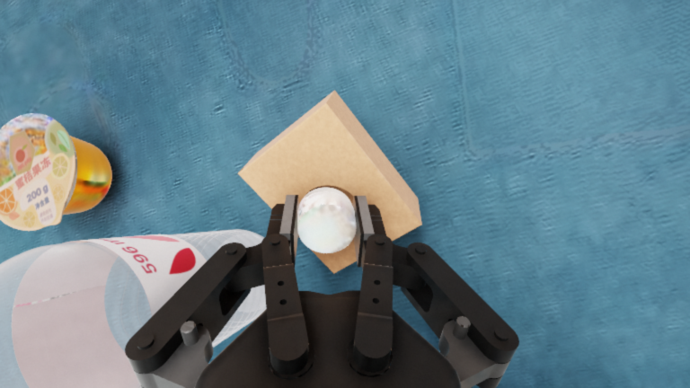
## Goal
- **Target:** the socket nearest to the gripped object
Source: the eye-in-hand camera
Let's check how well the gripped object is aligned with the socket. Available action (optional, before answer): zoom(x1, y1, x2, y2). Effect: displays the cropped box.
zoom(270, 120, 420, 270)
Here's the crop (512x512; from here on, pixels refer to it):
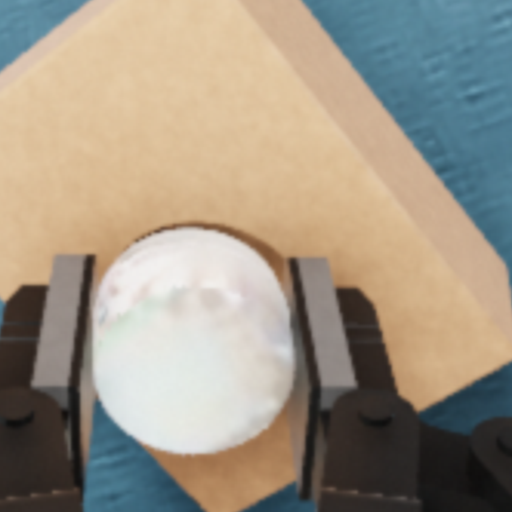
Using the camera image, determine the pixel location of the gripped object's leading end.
(190, 313)
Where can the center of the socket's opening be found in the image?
(206, 316)
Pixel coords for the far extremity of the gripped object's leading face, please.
(168, 392)
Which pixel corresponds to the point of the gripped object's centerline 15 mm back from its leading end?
(193, 358)
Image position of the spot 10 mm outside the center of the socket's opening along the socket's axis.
(197, 346)
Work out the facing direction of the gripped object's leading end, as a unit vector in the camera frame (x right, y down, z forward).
[-0.08, -0.43, 0.90]
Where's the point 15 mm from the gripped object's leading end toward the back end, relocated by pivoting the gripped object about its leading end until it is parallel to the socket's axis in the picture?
(175, 361)
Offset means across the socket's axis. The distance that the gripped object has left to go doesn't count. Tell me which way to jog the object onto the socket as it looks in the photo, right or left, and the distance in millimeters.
Right, 2.8 millimeters
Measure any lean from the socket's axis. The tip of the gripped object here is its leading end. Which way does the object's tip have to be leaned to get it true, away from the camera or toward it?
Toward
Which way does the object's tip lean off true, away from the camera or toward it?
Away
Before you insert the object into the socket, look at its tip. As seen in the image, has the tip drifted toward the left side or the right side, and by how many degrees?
The left side, 10 degrees
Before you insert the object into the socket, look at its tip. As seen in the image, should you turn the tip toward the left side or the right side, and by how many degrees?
The right side, 10 degrees
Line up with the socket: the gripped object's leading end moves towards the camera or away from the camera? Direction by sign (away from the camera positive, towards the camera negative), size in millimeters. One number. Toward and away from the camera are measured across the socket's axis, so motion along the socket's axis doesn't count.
8.5
